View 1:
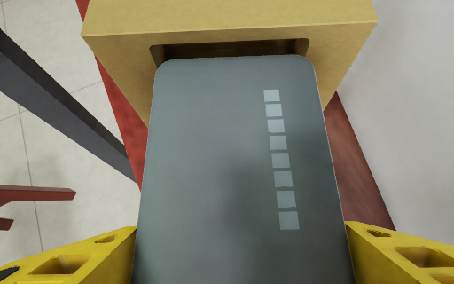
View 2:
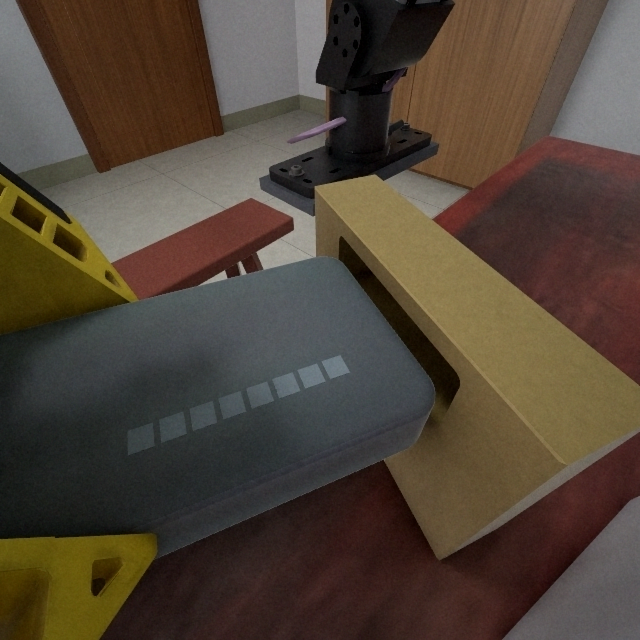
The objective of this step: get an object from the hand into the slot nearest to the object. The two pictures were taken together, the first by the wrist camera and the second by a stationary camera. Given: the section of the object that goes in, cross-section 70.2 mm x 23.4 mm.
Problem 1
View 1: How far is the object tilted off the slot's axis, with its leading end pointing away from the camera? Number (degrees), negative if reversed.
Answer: 0
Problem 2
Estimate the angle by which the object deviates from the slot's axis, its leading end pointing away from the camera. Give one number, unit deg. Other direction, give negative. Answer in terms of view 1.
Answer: 0
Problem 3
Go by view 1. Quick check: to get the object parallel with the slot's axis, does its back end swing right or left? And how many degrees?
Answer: 0°
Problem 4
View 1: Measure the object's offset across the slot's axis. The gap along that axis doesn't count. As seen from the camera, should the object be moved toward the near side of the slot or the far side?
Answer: near
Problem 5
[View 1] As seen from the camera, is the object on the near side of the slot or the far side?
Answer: far
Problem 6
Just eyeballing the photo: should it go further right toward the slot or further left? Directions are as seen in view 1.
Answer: It should go further left.
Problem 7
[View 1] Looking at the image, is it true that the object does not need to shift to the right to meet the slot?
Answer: Yes
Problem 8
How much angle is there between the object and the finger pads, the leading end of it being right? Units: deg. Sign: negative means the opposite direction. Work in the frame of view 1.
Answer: 0
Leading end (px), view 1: (233, 71)
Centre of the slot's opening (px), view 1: (229, 60)
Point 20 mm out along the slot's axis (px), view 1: (230, 96)
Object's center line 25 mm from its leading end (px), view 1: (235, 116)
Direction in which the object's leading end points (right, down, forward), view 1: [-0.02, -0.91, 0.40]
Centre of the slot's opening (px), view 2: (382, 317)
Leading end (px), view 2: (377, 333)
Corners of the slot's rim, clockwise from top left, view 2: (339, 232), (463, 380), (438, 426), (337, 282)
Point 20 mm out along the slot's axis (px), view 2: (327, 335)
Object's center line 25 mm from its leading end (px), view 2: (308, 355)
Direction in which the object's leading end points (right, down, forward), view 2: [0.93, -0.28, 0.26]
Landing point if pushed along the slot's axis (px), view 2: (384, 331)
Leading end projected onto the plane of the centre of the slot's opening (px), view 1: (233, 67)
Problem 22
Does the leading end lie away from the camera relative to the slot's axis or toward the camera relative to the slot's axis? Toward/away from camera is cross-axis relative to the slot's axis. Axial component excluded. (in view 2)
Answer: Away
